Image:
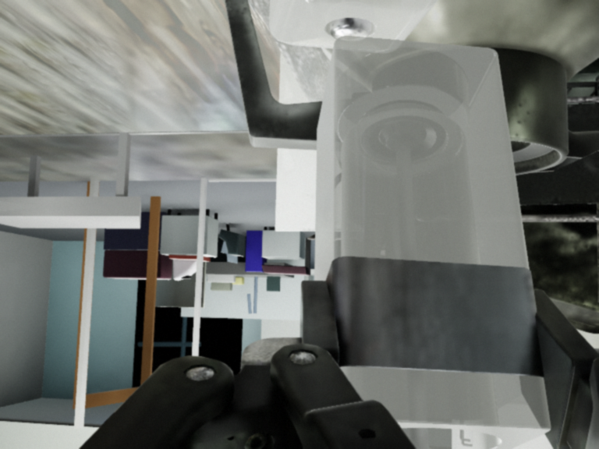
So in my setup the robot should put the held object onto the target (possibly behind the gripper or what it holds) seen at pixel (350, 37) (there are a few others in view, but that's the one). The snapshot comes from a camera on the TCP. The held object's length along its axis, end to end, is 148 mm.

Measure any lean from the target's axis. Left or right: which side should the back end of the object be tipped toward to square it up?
Left
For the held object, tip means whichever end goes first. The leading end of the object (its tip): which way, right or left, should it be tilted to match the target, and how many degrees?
Right, 2°
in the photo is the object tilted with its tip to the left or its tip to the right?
left
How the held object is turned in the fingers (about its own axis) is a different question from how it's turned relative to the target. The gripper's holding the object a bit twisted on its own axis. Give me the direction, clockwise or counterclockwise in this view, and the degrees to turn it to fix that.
Counterclockwise, 4°
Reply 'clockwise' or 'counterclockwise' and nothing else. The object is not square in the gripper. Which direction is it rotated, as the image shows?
clockwise
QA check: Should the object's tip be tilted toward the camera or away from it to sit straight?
The tip should be tilted 21° toward the camera.
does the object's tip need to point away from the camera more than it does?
no
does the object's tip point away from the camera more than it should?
yes
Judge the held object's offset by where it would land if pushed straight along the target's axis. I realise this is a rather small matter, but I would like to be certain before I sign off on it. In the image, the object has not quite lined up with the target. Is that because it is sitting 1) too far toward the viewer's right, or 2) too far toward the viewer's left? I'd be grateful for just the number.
1
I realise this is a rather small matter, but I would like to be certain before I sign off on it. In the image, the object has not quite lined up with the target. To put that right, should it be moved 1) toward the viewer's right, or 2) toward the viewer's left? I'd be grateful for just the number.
2
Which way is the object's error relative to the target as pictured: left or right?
Right
